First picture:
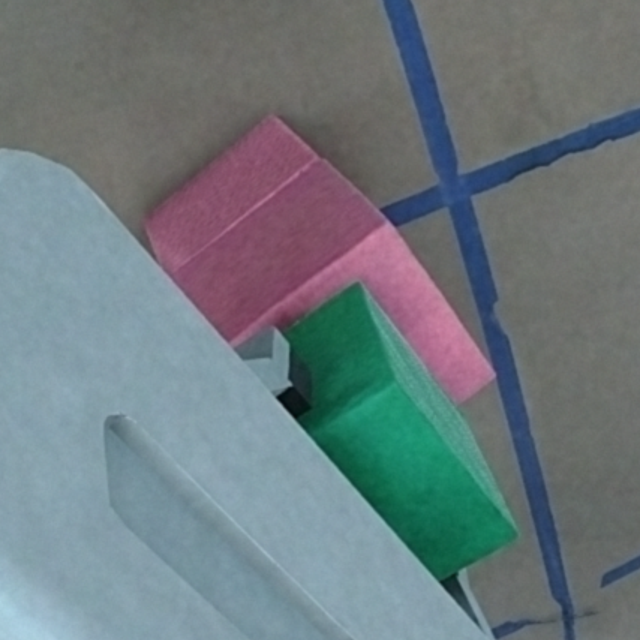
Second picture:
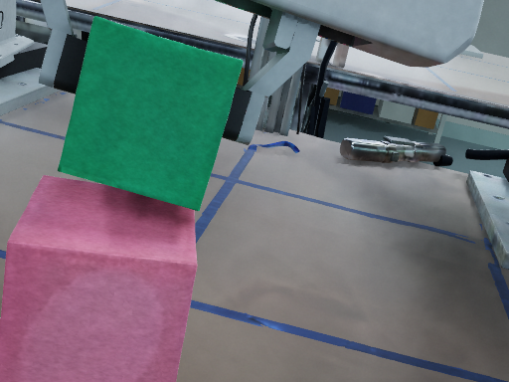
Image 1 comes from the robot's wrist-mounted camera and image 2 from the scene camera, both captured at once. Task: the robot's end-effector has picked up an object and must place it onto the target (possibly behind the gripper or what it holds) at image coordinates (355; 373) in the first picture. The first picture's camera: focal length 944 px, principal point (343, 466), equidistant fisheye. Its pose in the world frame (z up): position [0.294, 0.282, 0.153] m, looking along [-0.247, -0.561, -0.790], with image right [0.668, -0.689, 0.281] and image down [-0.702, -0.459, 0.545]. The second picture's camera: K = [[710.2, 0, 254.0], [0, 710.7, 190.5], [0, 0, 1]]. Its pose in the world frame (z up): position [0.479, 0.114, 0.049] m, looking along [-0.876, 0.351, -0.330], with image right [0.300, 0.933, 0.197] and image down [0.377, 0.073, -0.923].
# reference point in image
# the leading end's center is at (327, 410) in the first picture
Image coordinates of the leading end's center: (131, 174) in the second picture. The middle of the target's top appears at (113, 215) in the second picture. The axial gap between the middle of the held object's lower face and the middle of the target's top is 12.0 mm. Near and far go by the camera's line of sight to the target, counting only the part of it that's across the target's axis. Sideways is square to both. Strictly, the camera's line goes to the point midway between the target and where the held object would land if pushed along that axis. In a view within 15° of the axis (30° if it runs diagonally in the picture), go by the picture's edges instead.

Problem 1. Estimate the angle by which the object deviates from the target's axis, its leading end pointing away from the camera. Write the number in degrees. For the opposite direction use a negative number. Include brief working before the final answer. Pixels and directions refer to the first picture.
Leading end at (327, 410)
20 mm back along its center line: (335, 452)
If it were straight, that would be at (351, 454)
The difference has a component of 8.7 px closer to the camera
At about 3.53 px/mm, that's 8.7 / 3.53 = 2.5 mm
Its rear end leans asin(2.5 / 20) = 7° that way, so its leading end points farther from the camera
Answer: 7
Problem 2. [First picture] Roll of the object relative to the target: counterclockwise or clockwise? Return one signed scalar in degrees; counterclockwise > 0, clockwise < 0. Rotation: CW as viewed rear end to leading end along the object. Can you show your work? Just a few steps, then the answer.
Across its leading end, its midline runs from (245, 466) to (415, 351)
Matched to the target, that would run from (243, 465) to (416, 353)
So it's rolled about 1° counterclockwise
Answer: 1
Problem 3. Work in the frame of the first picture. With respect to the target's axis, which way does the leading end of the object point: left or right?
right
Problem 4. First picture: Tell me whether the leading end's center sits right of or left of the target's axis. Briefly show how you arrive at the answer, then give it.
Leading end at (327, 410), target at (355, 373)
Gap along the axis ≈ 12.0 mm
Pushed straight on, it lands at (315, 387)
Its miss has a component of 41.8 px left
Scale that way ≈ 3.93 px/mm
Offset = 41.8 / 3.93 = 10.6 mm
Answer: left
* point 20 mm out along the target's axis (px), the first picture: (380, 412)
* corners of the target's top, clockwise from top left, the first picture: (194, 369), (391, 219), (499, 377), (324, 506)
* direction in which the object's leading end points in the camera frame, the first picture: [-0.09, -0.53, 0.84]
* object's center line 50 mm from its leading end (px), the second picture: (173, 37)
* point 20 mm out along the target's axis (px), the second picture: (120, 160)
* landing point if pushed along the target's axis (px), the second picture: (126, 205)
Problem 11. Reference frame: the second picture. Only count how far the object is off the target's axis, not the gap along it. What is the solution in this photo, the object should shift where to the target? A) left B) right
A
